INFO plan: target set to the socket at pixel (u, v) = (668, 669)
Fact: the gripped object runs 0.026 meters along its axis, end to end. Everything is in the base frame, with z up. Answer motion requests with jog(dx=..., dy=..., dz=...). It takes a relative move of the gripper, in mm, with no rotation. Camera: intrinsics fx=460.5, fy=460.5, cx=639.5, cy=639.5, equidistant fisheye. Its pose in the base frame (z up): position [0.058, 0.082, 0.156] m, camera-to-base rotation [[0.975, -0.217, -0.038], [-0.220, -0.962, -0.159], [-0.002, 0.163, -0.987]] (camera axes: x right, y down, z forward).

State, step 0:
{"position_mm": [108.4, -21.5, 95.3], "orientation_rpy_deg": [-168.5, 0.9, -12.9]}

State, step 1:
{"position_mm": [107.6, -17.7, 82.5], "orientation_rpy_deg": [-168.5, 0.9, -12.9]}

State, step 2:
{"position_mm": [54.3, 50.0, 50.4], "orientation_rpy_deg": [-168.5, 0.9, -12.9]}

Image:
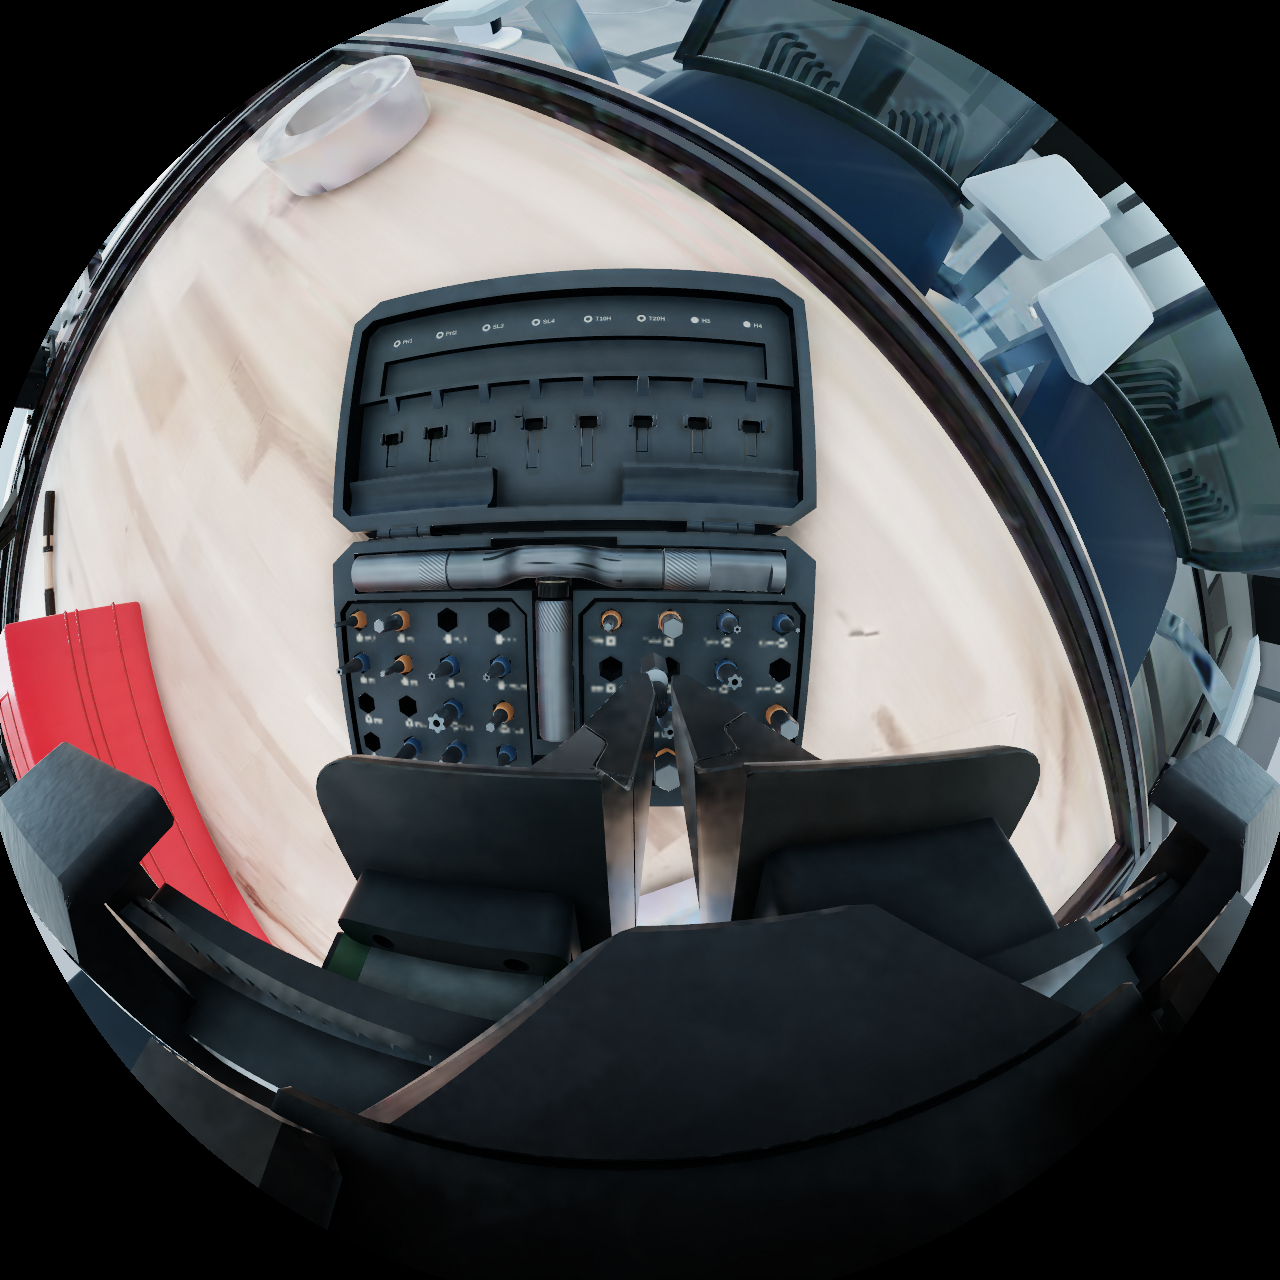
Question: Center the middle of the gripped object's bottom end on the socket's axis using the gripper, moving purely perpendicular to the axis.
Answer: jog(dx=4.0, dy=-7.6, dz=0.0)
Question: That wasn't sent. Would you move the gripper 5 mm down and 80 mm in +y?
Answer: jog(dx=0.0, dy=80.0, dz=-5.0)
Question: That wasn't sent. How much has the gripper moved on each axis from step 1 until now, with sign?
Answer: [-53.3, 67.7, -32.1]
